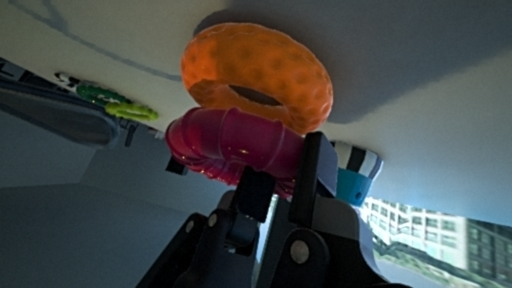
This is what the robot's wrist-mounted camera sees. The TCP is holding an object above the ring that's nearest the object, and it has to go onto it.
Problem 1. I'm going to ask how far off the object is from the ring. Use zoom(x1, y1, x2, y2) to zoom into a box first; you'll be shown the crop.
zoom(130, 0, 400, 270)
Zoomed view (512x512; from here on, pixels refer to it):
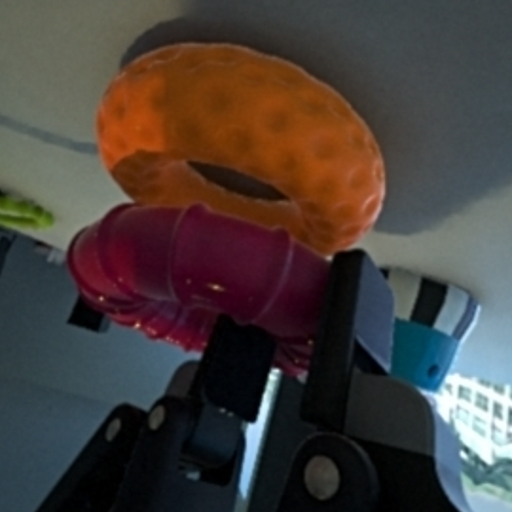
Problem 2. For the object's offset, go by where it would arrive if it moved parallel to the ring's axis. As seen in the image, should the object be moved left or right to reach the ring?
Left
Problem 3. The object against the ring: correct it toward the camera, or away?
toward the camera
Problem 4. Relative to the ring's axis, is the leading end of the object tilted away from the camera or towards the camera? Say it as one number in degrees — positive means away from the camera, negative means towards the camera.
12
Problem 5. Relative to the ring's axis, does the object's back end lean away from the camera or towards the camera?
Towards
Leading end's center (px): (228, 275)
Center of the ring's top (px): (226, 219)
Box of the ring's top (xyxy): [109, 136, 347, 263]
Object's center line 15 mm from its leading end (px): (216, 314)
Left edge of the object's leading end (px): (116, 240)
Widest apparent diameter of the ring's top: 251 px
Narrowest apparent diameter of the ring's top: 99 px
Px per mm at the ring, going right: 3.1
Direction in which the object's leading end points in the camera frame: [0.25, -0.87, 0.42]
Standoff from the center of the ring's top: 15 mm
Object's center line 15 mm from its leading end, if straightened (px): (215, 316)
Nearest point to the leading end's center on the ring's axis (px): (212, 261)
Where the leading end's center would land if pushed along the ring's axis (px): (240, 238)
